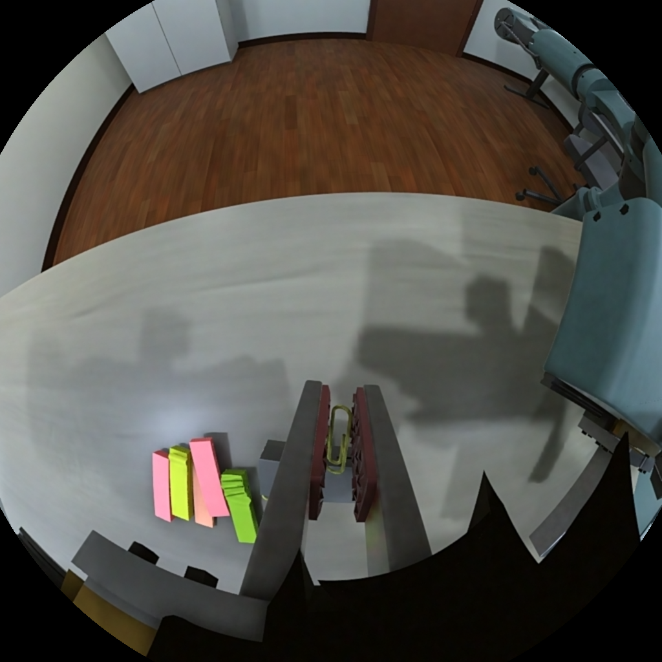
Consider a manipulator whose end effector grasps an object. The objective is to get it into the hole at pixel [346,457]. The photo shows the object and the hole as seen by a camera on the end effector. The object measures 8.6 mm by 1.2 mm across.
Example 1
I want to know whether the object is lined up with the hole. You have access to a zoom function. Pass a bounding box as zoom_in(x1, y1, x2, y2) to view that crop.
zoom_in(220, 350, 390, 520)
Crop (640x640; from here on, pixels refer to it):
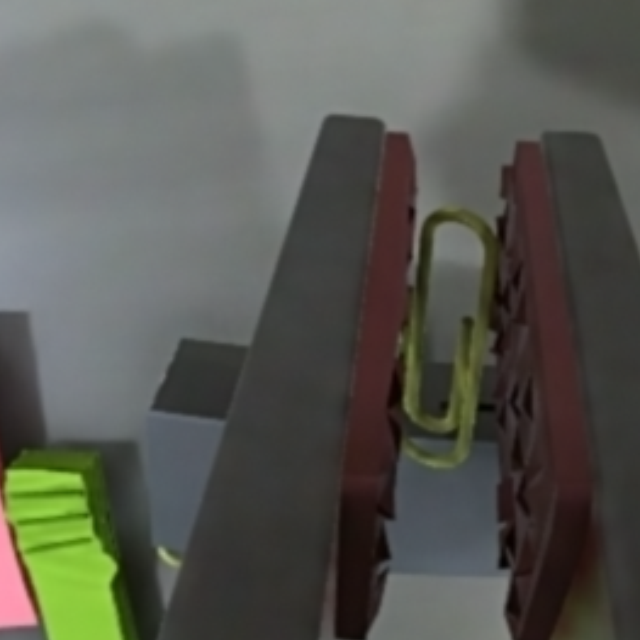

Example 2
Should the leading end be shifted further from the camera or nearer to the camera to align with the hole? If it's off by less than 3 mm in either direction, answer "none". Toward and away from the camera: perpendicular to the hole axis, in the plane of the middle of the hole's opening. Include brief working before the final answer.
Leading end at (426, 461), hole at (476, 407)
Gap along the axis ≈ 2.6 mm
Pushed straight in, it lands at (423, 481)
Its miss has a component of 78.9 px nearer to the camera
Scale that way ≈ 4.88 px/mm
Offset = 78.9 / 4.88 = 16.2 mm
Answer: further

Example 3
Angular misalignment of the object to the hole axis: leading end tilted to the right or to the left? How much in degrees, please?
1 deg left

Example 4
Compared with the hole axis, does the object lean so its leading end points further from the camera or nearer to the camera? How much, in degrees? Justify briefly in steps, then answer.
If it were straight, the object would be seen about 54° from end-on
It's seen about 40° from end-on
Its back end leans 54 - 40 = 14° nearer to the camera, so its leading end points further from the camera
Answer: 14 deg further

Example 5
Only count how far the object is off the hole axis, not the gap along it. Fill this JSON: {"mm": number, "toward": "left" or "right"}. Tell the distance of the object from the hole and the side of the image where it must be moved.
{"mm": 4.7, "toward": "right"}

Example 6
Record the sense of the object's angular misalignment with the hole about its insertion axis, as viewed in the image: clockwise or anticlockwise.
clockwise

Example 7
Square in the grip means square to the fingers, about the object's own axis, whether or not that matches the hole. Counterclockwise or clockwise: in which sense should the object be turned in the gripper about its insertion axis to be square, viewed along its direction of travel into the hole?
Counterclockwise

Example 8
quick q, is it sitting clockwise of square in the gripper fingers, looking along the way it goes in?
yes

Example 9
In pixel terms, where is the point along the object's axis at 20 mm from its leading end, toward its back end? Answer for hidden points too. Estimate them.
(443, 322)

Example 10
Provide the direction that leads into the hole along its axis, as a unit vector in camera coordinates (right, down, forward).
[-0.08, 0.99, 0.08]

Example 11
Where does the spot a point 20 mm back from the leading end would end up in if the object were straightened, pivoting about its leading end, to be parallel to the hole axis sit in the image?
(444, 293)

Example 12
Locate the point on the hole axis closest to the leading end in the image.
(478, 389)
